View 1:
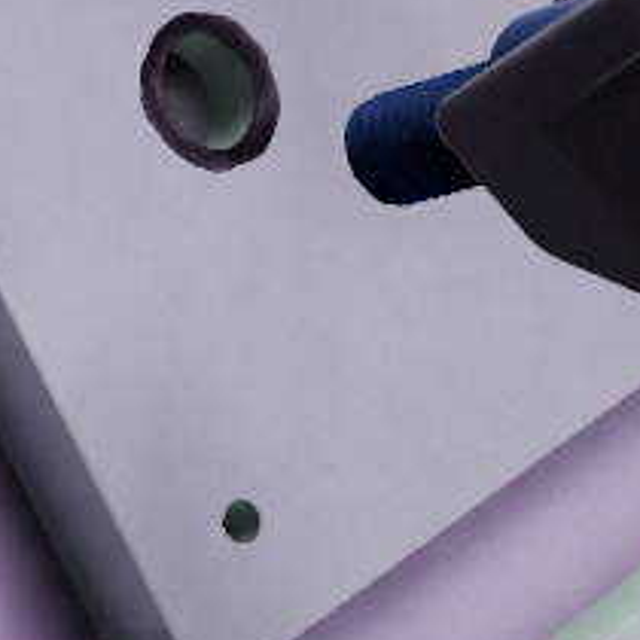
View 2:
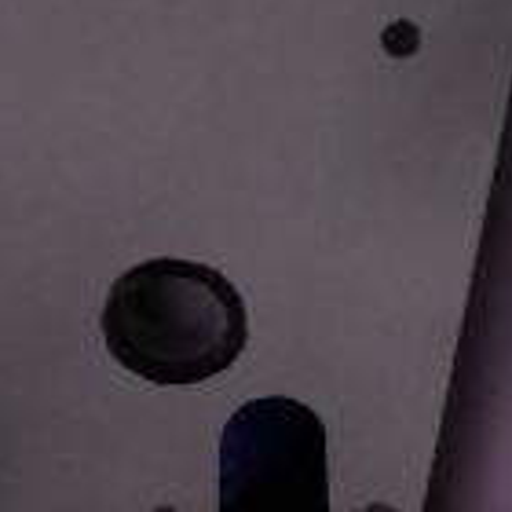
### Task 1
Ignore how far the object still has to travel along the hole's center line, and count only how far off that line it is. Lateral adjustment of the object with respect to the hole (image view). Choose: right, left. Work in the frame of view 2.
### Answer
Left
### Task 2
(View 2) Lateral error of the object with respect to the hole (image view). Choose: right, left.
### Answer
Right
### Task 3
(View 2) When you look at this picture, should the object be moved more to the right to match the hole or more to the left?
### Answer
left
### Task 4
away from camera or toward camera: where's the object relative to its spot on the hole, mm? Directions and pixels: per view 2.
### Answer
toward camera, 6 mm
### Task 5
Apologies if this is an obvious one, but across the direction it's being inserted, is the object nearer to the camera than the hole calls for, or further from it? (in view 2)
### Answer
nearer
